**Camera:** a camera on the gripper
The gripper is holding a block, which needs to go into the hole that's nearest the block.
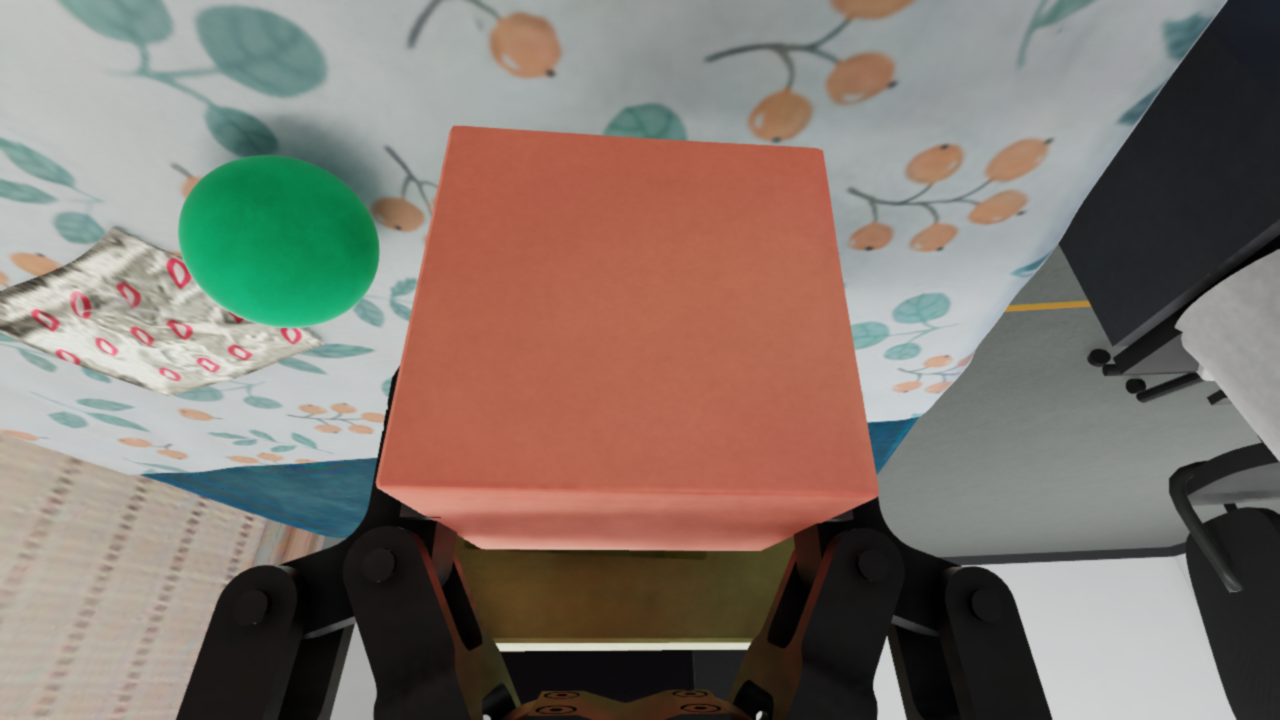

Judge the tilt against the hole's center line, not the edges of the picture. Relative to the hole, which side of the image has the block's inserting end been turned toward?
Right
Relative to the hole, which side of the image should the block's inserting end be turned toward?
Left
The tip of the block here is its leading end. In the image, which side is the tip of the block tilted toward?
Right
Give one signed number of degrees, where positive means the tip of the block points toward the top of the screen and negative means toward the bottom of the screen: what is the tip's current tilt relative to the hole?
5
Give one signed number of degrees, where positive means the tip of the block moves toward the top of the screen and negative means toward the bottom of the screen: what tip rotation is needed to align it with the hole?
-5
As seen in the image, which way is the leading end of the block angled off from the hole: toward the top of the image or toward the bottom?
top
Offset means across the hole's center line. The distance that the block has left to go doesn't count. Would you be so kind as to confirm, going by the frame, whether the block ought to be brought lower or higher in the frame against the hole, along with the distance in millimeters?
Higher, 4 mm
